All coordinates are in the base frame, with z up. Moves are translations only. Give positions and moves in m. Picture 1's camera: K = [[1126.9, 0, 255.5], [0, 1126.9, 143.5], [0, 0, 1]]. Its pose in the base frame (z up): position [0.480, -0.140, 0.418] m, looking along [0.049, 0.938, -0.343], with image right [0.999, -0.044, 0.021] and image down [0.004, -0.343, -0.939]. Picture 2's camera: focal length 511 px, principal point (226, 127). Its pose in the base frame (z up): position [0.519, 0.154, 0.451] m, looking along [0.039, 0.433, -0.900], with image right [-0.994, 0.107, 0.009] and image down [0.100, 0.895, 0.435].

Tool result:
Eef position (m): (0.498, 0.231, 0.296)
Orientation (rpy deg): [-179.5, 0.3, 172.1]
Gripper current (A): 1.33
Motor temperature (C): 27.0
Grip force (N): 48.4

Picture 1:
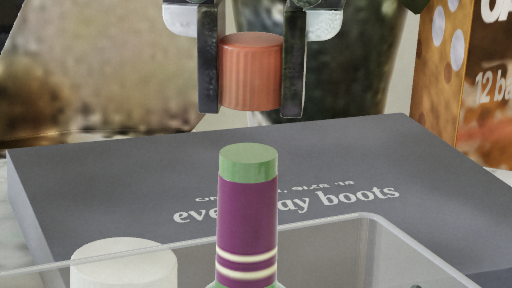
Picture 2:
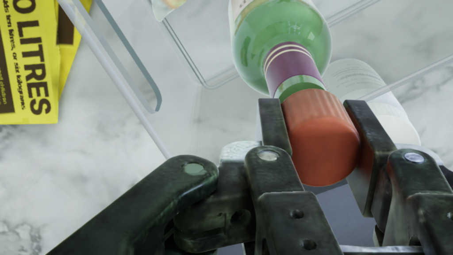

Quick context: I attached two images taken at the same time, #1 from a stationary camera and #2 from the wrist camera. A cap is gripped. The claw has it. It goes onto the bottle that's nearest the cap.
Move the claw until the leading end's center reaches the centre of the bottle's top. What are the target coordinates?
(0.497, 0.235, 0.276)
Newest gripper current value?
1.33 A
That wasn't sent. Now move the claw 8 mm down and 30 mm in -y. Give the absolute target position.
(0.498, 0.201, 0.288)
